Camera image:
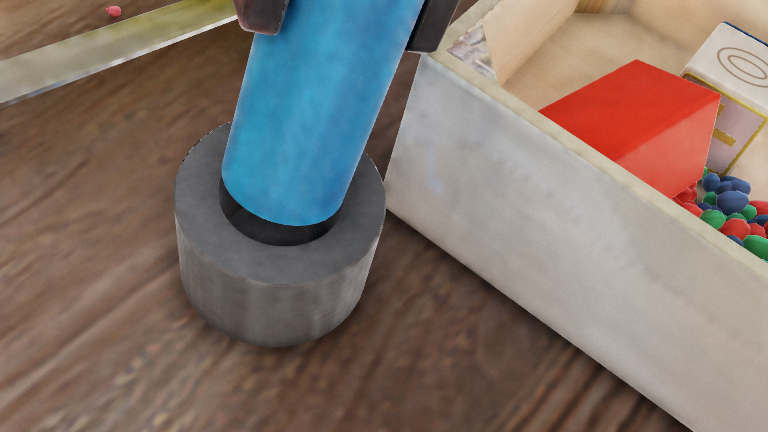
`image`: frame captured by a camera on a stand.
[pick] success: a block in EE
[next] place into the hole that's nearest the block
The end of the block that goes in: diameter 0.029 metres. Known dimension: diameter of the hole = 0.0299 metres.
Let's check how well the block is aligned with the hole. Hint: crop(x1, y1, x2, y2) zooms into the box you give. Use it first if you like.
crop(120, 0, 470, 350)
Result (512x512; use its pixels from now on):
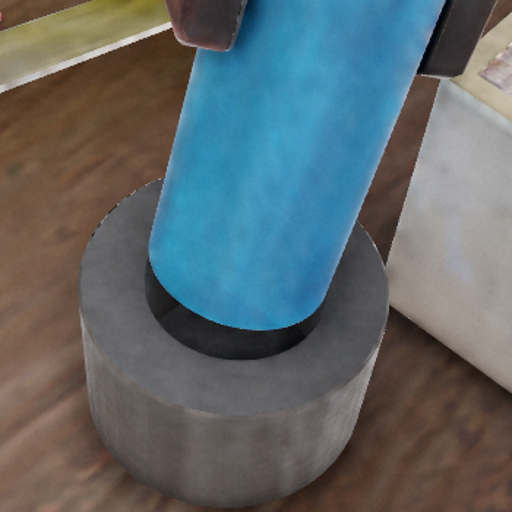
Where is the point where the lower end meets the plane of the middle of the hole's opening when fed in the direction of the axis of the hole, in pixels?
(237, 282)
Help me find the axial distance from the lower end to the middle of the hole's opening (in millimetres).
4.7 mm
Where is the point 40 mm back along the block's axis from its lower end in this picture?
(309, 54)
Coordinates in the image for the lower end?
(238, 265)
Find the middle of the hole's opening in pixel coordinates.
(237, 281)
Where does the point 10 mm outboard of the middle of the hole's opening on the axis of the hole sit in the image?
(241, 244)
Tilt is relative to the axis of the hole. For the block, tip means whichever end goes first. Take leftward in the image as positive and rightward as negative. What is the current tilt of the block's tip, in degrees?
9°
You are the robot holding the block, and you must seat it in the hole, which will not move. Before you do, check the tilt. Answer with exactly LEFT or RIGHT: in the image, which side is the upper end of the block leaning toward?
RIGHT
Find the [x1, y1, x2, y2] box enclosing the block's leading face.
[147, 205, 325, 332]
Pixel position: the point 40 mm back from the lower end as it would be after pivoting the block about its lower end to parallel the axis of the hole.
(257, 84)
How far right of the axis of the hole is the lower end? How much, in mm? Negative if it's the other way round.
-0.1
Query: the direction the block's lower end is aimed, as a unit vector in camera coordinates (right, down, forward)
[-0.32, 0.69, 0.65]
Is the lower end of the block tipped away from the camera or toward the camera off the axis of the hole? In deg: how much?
toward, 12°
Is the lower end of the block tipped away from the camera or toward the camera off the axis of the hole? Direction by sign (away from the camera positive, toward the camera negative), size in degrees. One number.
-12
